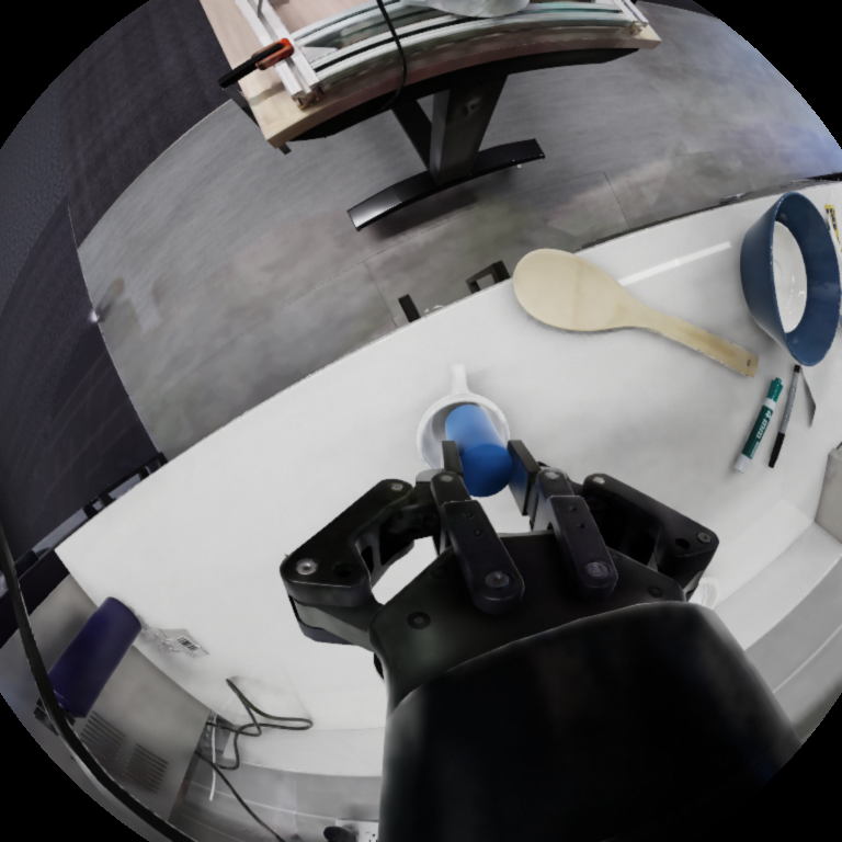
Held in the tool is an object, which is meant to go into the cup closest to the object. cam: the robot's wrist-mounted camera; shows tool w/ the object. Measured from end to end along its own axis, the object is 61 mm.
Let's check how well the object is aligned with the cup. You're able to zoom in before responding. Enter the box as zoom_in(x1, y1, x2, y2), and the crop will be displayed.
zoom_in(360, 310, 600, 550)
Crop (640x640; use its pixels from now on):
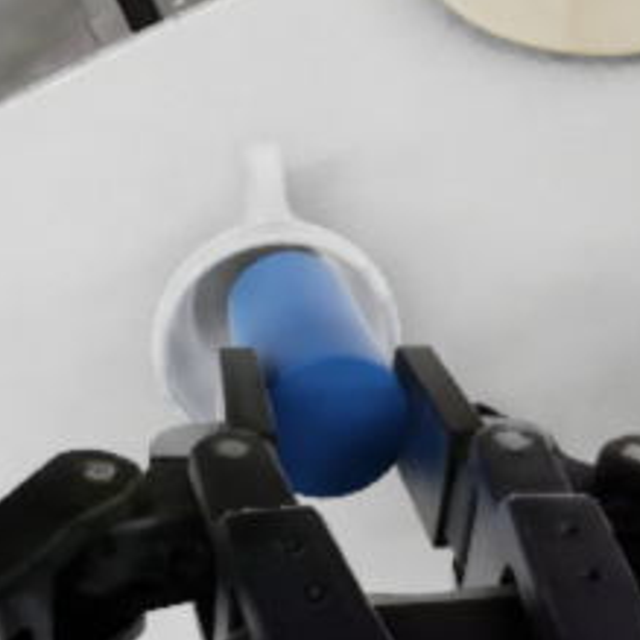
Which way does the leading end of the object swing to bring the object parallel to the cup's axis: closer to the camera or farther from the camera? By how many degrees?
1° farther
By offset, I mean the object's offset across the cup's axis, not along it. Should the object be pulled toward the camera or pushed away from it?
pushed
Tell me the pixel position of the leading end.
(288, 310)
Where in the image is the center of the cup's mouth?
(279, 353)
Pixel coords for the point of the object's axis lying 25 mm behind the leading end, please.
(303, 351)
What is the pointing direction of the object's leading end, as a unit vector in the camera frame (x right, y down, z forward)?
[-0.01, -0.34, 0.94]
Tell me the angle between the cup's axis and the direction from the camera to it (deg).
23
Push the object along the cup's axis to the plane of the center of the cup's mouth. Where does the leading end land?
(285, 302)
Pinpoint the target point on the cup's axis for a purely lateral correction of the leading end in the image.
(282, 362)
